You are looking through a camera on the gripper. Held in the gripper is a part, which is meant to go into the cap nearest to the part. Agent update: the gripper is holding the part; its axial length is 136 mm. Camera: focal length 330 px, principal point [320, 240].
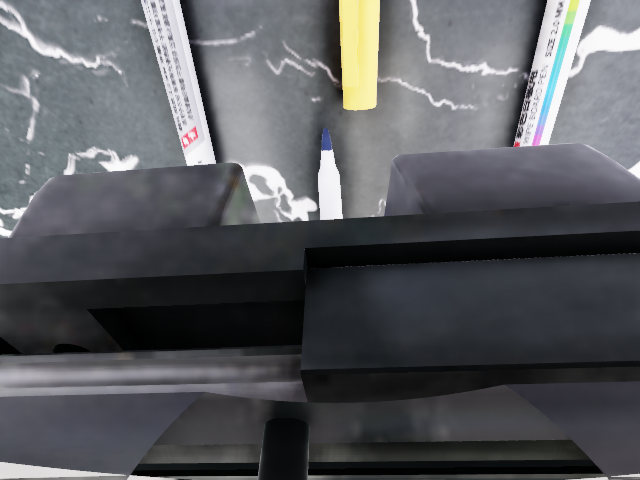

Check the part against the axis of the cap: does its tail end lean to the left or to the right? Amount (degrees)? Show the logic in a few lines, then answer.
Leading end at [325, 127]
20 mm back along its center line: [329, 184]
If it were straight, that would be at [328, 182]
The difference has a component of 0.9 px to the right
At about 2.68 px/mm, that's 0.9 / 2.68 = 0.3 mm
Its tail end leans asin(0.3 / 20) = 1° that way, so its leading end points to the left
=> 1° right
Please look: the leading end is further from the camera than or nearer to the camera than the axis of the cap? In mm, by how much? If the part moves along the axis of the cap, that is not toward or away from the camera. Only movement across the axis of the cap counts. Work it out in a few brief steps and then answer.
Leading end at [325, 127], cap at [359, 107]
Gap along the axis ≈ 5.8 mm
Pushed straight in, it lands at [324, 109]
Its miss has a component of 0.7 px nearer to the camera
Scale that way ≈ 0.55 px/mm
Offset = 0.7 / 0.55 = 1.3 mm
=> 1.3 mm nearer
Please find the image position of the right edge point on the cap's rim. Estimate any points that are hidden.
[373, 106]
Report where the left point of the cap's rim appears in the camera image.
[345, 107]
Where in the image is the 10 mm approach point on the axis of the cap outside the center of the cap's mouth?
[359, 137]
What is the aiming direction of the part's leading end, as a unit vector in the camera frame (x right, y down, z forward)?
[-0.08, -0.90, -0.43]
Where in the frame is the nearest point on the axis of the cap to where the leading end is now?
[359, 124]
